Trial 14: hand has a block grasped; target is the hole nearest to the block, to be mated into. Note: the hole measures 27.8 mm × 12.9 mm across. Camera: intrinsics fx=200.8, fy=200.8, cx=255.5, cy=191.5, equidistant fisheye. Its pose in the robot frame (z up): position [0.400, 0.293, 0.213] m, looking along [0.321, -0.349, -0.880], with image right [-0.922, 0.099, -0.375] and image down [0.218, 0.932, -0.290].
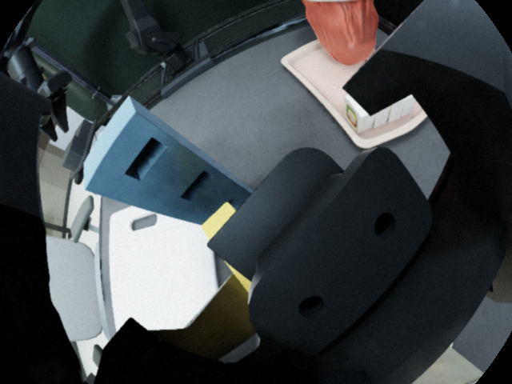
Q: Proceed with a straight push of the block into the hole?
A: Not yet. Tilt the block's tail end 6° away from the camera, pivoting on its leading end. Turn it 10° counterclockwise, as seen from its tail end. Then guide it straight in.

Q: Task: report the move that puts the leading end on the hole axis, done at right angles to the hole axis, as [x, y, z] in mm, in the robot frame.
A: [-0.2, -0.2, -0.4]

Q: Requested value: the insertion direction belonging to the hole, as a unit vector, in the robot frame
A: [0.57, -0.82, 0.00]

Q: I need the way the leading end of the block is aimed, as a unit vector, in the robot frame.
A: [0.61, -0.79, -0.09]

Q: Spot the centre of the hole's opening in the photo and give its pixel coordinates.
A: (196, 186)

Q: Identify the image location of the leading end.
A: (217, 216)

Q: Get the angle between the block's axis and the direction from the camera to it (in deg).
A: 54

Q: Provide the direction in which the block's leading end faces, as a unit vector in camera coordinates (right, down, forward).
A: [-0.60, -0.58, 0.55]

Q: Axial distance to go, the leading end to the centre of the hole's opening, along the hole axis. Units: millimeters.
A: 31.8 mm

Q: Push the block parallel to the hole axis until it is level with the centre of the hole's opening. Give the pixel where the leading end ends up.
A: (196, 186)

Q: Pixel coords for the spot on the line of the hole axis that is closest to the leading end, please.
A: (217, 216)

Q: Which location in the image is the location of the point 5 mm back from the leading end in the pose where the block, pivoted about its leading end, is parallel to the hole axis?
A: (220, 221)
